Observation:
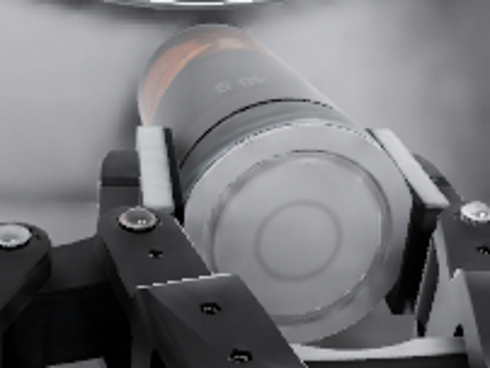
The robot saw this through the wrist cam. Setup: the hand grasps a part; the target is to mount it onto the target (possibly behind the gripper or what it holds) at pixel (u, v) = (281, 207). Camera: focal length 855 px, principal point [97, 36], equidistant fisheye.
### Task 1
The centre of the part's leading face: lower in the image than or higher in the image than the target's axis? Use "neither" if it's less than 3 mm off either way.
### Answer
neither

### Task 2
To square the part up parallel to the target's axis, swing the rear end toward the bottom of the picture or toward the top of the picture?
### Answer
Up

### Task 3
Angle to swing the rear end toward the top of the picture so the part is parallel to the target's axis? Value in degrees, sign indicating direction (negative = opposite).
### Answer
3
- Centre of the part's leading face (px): [282, 210]
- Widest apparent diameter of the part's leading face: 228 px
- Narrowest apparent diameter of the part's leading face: 199 px
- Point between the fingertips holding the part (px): [258, 168]
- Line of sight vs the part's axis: 27 degrees
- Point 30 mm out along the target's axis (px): [325, 278]
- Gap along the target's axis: 2 mm
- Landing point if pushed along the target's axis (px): [279, 205]
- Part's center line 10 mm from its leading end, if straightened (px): [295, 231]
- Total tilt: 3 degrees
